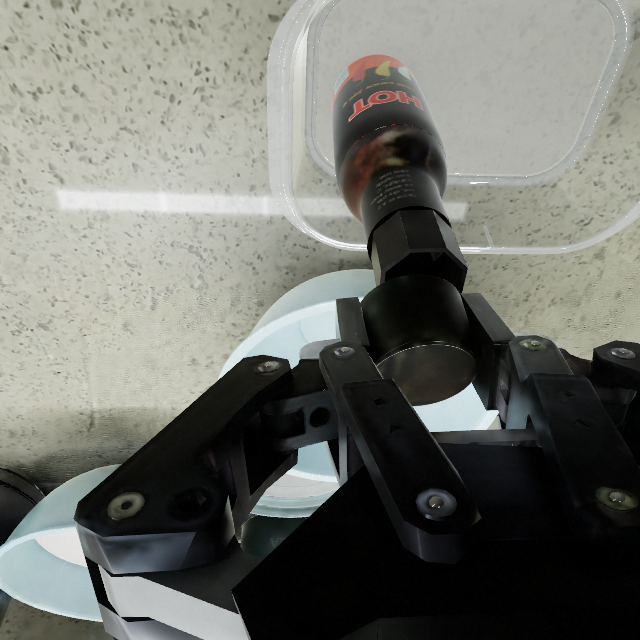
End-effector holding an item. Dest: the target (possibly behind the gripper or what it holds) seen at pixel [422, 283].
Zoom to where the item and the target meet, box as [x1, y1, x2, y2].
[270, 220, 510, 460]
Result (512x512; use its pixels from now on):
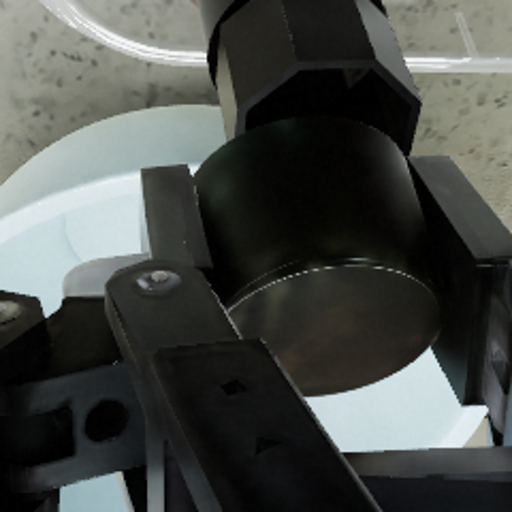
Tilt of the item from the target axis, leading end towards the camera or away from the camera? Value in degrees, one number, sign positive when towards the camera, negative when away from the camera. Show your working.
If it were straight, the item would be seen about 43° from end-on
It's seen about 49° from end-on
Its rear end leans 49 - 43 = 6° away from the camera, so its leading end points towards the camera
Final answer: 6
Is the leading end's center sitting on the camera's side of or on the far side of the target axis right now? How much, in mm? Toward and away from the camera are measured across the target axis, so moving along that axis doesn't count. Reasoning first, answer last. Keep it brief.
Leading end at (294, 195), target at (324, 135)
Gap along the axis ≈ 3.4 mm
Pushed straight on, it lands at (290, 180)
Its miss has a component of 34.8 px away from the camera
Scale that way ≈ 4.96 px/mm
Offset = 34.8 / 4.96 = 7.0 mm
Final answer: far side, 7.0 mm
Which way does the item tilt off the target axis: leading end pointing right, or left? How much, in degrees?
right, 1°
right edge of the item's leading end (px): (408, 168)
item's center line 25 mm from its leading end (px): (323, 331)
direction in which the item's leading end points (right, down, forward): [-0.05, -0.75, 0.66]
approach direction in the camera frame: [-0.04, -0.68, 0.73]
